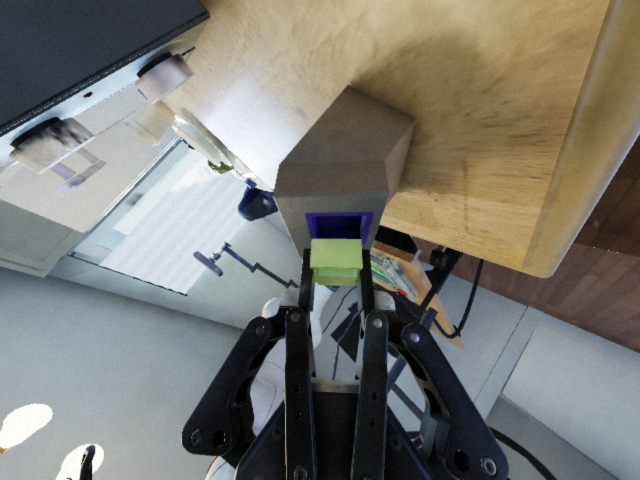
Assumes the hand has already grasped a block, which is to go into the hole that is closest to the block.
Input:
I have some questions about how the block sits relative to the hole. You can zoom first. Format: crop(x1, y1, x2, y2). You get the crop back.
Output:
crop(260, 180, 380, 300)
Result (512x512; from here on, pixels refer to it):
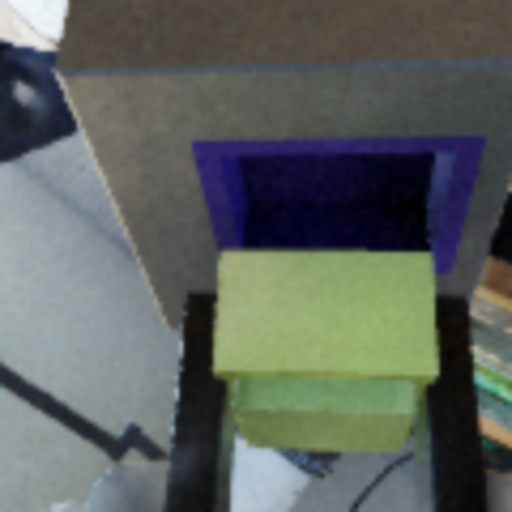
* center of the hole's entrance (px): [336, 215]
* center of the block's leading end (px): [325, 290]
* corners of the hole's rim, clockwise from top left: [219, 155], [455, 152], [431, 264], [242, 265]
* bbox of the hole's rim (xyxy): [219, 152, 455, 265]
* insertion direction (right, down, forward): [0.04, -0.88, 0.48]
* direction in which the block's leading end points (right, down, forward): [0.04, -0.91, 0.42]
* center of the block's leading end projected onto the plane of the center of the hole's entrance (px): [325, 221]
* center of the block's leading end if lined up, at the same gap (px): [336, 285]

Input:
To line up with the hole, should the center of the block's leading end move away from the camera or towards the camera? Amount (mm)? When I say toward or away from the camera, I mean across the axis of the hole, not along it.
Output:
towards, 1.9 mm

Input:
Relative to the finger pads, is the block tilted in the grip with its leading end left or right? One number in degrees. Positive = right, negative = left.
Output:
0

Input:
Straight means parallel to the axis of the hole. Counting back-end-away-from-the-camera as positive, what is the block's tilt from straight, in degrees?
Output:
4 degrees

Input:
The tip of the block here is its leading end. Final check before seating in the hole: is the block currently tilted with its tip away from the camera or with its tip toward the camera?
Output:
It is tilted with its tip 4° toward the camera.

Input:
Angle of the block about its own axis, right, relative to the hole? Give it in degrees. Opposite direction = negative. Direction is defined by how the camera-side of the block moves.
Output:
+1
